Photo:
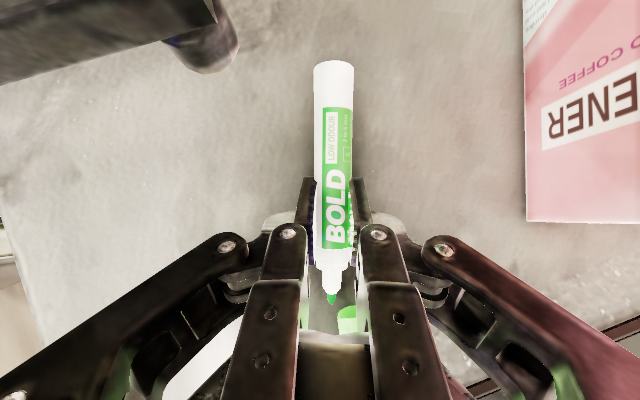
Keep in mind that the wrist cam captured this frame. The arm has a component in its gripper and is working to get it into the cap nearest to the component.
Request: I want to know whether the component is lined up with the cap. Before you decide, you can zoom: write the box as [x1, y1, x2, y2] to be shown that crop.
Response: [280, 230, 400, 350]
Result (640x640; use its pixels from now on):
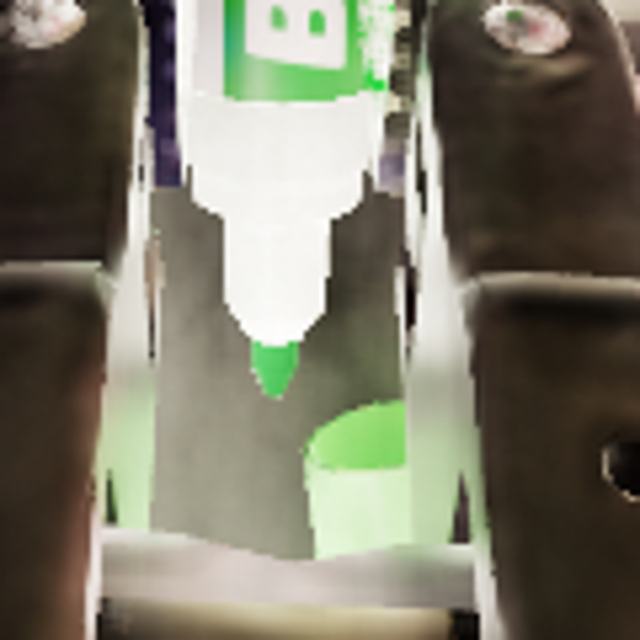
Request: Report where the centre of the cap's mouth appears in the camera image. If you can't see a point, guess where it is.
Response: [385, 434]
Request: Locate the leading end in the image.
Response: [274, 393]
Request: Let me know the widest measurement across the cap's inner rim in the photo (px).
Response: 152 px
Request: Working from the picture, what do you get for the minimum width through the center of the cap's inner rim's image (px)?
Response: 61 px
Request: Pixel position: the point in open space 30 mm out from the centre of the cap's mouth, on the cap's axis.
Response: [313, 105]
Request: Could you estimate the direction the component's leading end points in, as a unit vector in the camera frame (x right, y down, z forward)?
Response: [0.00, 1.00, 0.08]
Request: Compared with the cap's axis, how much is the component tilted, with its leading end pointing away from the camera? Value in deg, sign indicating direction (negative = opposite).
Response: 9
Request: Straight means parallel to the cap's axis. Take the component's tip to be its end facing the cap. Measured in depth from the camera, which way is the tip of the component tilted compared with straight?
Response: Away from the camera
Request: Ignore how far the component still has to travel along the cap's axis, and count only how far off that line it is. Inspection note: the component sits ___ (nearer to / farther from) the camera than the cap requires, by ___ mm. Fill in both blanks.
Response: Farther from, 4 mm
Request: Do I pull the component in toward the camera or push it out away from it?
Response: Pull it in toward the camera, 4 mm.
